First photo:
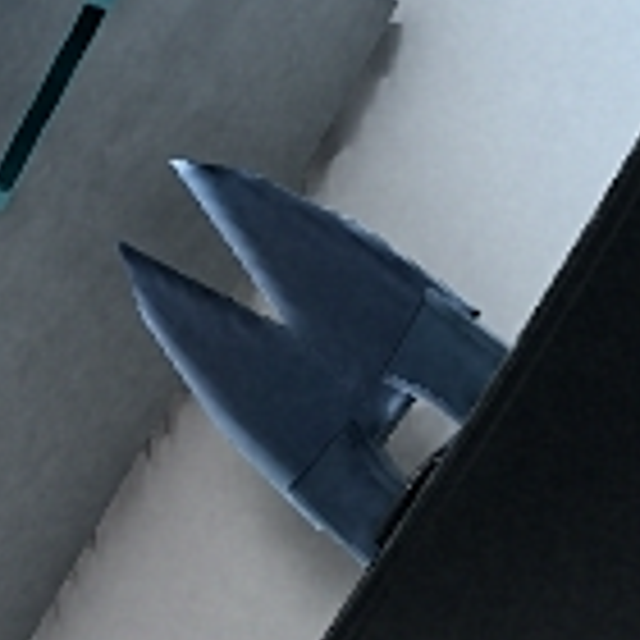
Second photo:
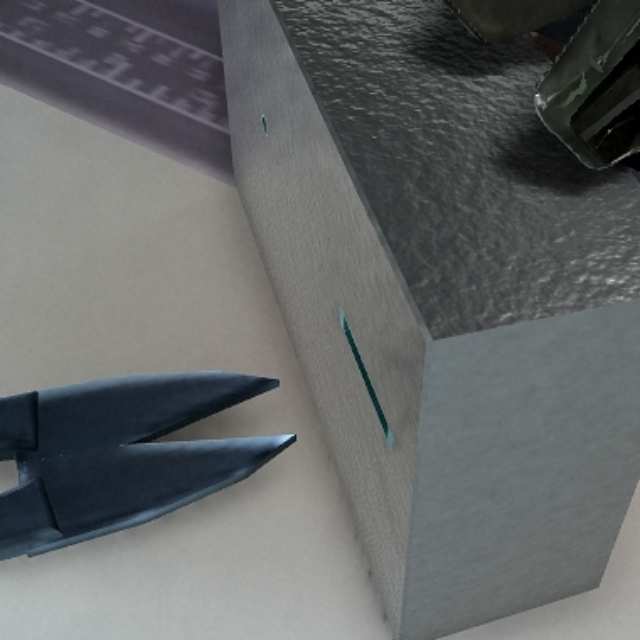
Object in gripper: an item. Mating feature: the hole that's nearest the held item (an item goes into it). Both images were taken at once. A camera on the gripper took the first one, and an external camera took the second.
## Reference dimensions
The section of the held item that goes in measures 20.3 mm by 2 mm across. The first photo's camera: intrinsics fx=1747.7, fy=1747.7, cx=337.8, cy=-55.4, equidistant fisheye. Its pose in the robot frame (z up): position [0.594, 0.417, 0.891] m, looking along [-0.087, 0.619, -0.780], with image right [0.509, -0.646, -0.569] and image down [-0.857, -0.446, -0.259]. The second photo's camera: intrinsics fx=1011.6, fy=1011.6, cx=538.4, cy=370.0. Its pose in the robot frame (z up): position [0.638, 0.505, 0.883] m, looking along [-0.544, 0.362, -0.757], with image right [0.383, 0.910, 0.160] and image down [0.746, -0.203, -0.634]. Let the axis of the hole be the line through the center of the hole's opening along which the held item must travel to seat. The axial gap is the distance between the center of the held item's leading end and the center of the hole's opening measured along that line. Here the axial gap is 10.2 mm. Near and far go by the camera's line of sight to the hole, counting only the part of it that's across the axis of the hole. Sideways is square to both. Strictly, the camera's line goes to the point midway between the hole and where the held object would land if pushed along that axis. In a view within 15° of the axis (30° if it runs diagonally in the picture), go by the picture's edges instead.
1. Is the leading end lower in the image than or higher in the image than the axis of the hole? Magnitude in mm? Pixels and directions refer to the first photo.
0.5 mm lower
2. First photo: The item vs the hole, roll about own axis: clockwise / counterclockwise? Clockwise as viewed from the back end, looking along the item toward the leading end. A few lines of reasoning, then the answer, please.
Across its leading end, its midline runs from x=117, y=246 to x=177, y=154
Matched to the hole, that would run from x=121, y=247 to x=173, y=153
So it's rolled about 7° clockwise
=> clockwise
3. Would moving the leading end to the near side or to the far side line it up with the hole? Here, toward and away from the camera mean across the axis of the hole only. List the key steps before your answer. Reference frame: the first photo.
The first photo: leading end at x=147, y=200, hole at x=46, y=99
The second photo: leading end at x=287, y=409, hole at x=365, y=375
Let g be the gap along the axis, d the offset away from the first photo's camera, and s the offset downward in the first photo
s ≈ 0.5 mm
In the first photo it looks 14.1 mm out along the axis: 0.74 g + 0.68 d = 14.1
In the second photo it looks 11.9 mm out along the axis: 0.98 g + 0.19 d + 0.06 s = 11.9
Solving: g = 10.3 mm, d = 9.6 mm
=> near side
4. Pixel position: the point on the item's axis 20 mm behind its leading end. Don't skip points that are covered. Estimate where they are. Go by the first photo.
x=277, y=315
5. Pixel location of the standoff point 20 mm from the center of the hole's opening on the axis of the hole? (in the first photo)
x=165, y=209
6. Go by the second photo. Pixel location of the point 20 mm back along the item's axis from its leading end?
x=145, y=444
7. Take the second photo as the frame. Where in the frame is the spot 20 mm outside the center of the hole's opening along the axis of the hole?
x=220, y=406
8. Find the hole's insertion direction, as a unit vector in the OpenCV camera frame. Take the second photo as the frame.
[0.91, -0.20, 0.36]
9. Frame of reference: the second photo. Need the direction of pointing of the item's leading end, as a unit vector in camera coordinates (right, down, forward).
[0.91, -0.23, 0.34]
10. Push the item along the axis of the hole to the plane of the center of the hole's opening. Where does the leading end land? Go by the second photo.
x=356, y=395
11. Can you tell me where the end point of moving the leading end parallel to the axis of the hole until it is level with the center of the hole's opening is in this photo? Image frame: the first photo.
x=89, y=147
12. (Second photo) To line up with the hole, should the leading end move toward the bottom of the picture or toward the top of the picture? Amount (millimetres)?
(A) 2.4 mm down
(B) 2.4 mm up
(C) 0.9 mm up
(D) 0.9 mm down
B
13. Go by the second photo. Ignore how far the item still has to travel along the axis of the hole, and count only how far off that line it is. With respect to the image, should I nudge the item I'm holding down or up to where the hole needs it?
up
